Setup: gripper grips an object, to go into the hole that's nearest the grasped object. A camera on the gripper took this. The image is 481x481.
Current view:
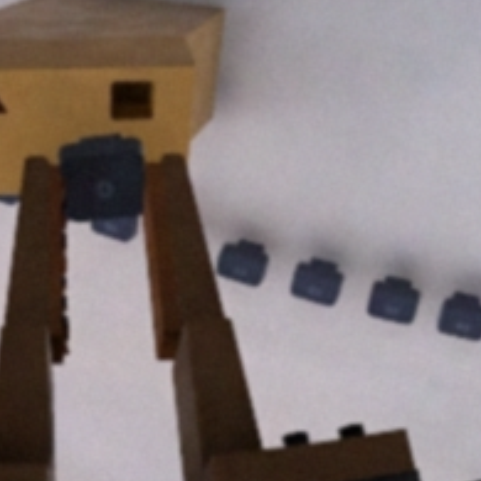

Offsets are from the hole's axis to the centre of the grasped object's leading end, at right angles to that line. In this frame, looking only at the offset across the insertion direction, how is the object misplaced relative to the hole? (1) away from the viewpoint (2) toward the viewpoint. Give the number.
1
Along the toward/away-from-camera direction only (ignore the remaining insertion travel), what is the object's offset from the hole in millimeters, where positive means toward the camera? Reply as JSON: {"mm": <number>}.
{"mm": -1}
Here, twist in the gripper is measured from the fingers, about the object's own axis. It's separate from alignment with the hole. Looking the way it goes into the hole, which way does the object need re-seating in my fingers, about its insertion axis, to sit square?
Clockwise
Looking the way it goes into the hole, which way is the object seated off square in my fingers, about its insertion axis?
Counterclockwise
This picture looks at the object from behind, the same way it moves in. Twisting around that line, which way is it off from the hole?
Counterclockwise.
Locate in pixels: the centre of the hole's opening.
[132, 100]
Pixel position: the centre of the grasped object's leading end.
[101, 153]
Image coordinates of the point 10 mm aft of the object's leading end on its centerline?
[104, 183]
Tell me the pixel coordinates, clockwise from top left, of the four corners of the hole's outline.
[110, 82], [154, 81], [153, 119], [110, 120]
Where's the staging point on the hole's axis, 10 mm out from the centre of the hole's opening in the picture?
[136, 124]
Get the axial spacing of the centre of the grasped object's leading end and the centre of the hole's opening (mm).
17
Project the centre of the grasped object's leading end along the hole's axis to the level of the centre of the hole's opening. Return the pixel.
[97, 110]
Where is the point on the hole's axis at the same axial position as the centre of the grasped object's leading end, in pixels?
[140, 143]
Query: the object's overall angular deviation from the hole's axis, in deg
0
